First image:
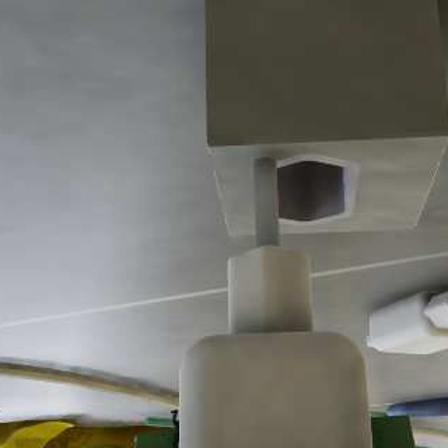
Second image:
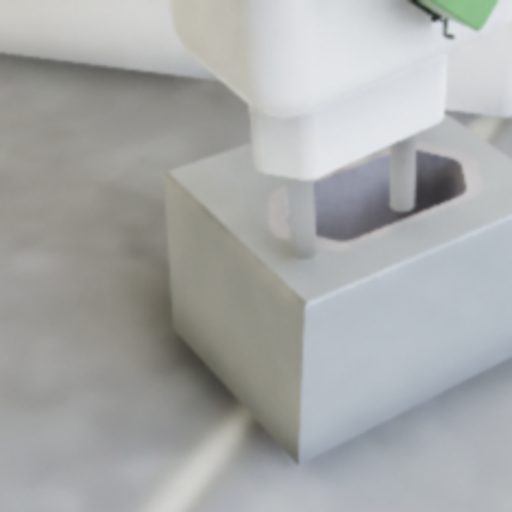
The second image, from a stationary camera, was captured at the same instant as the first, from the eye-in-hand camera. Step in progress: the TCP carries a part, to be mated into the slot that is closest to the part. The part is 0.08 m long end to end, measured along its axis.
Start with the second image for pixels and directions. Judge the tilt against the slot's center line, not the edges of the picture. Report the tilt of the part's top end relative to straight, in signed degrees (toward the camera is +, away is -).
+3°
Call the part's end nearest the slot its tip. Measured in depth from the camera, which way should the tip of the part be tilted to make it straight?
Toward the camera
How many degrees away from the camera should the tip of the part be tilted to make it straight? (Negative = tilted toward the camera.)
-3°
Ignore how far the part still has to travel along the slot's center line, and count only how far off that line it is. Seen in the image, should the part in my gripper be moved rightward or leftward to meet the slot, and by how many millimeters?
Rightward, 3 mm
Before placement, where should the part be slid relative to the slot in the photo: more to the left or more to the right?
It should be slid more to the right.
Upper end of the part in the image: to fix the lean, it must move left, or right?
right
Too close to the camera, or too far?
Too close.
